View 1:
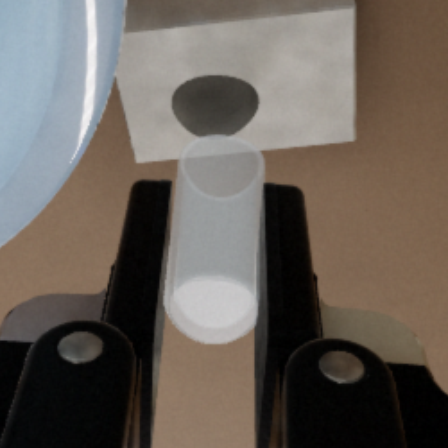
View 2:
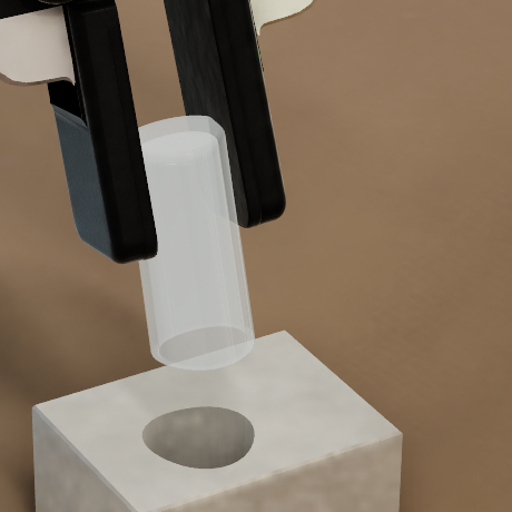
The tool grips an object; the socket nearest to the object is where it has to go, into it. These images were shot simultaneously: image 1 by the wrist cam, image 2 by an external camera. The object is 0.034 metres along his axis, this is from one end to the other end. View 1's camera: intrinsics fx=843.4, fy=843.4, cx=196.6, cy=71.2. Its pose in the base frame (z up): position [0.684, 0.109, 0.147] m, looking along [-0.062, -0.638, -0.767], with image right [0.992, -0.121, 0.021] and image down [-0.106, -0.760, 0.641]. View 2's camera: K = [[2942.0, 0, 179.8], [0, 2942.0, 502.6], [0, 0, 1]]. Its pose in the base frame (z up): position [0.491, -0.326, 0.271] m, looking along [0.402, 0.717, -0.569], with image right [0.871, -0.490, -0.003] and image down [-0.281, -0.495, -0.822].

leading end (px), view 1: (221,167)
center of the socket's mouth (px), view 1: (215,106)
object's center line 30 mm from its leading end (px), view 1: (214,290)
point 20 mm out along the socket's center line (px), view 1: (219,182)
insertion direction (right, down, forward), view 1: [-0.02, -0.64, 0.77]
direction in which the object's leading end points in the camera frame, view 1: [0.06, -0.53, 0.85]
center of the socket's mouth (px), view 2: (200,436)
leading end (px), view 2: (205,347)
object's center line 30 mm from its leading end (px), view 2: (179,160)
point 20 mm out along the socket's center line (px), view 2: (200,323)
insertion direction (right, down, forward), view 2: [0.00, 0.82, 0.57]
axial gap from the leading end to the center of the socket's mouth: 16 mm
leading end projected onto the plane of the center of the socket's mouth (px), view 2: (204,437)
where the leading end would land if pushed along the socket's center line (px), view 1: (217,108)
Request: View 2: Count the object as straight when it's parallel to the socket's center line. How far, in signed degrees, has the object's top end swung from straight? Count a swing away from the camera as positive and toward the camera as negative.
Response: +6°
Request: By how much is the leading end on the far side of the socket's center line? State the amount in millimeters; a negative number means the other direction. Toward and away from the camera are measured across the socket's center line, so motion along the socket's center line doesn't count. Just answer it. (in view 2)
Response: 0
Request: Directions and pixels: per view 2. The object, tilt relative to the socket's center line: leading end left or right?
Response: right
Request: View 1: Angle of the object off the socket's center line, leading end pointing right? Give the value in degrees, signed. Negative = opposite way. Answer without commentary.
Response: 4
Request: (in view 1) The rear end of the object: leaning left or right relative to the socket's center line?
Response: left
